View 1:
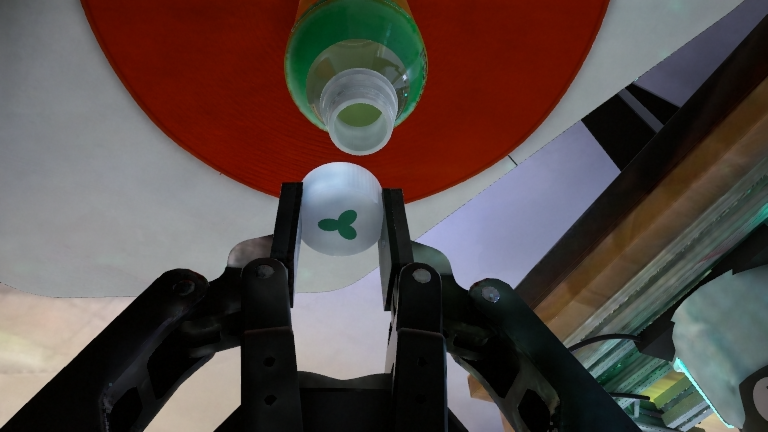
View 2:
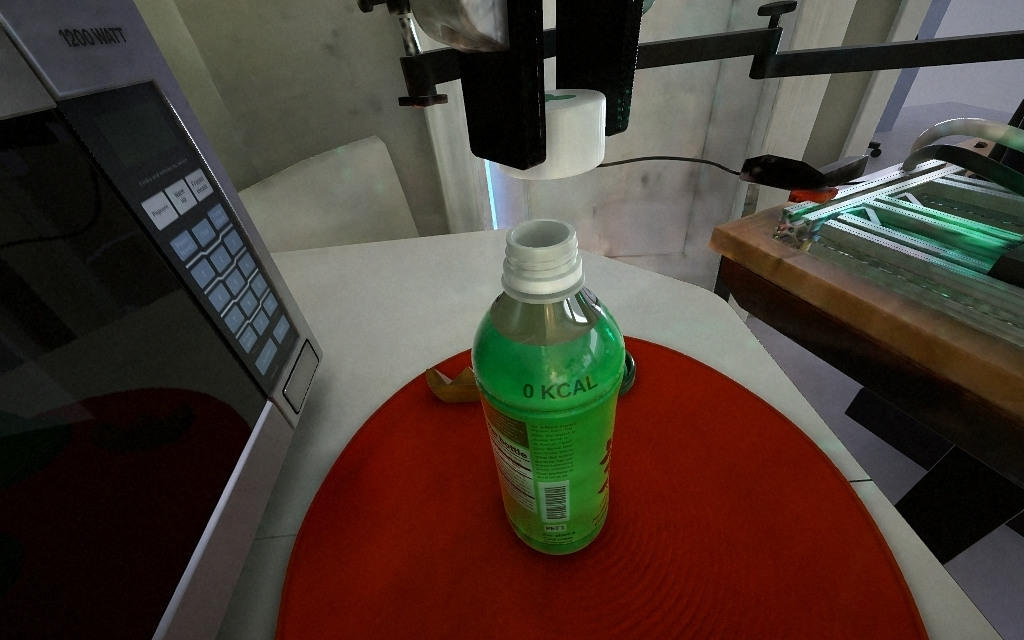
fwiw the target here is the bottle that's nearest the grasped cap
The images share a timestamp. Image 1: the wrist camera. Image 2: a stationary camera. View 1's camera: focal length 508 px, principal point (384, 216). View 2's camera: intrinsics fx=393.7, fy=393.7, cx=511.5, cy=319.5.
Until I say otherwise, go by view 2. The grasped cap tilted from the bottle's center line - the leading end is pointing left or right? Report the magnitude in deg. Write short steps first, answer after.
Leading end at (549, 162)
10 mm back along its center line: (548, 124)
If it were straight, that would be at (548, 124)
The difference has a component of 0.2 px left
At about 3.7 px/mm, that's 0.2 / 3.7 = 0.1 mm
Its tail end leans asin(0.1 / 10) = 1° that way, so its leading end points right
=> right, 1 degree
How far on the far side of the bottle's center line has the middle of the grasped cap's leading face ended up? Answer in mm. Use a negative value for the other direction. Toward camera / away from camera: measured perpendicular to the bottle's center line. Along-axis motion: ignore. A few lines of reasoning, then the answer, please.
View 2: leading end at (549, 162), bottle at (540, 233)
View 1: leading end at (340, 196), bottle at (360, 127)
Let g be the gap along the axis, d the offset away from view 2's camera, and s the offset to the right in view 2
s ≈ 4.2 mm
In view 2 it looks 19.6 mm out along the axis: 0.9 g + 0.44 d - 0.01 s = 19.6
In view 1 it looks -8.9 mm across the axis (right is positive): 0.81 d + 0.59 s = -8.9
Solving: g = 28.7 mm, d = -14.0 mm
=> -14.0
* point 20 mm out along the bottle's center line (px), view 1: (362, 154)
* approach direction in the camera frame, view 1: [-0.07, -0.62, 0.78]
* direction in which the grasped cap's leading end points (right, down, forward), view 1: [-0.07, -0.61, 0.79]
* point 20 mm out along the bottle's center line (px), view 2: (536, 177)
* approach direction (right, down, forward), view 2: [0.10, 0.78, 0.62]
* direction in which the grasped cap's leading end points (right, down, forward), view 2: [0.10, 0.78, 0.61]
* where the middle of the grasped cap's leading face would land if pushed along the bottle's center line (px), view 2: (553, 251)
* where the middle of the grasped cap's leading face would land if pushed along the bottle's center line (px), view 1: (340, 154)
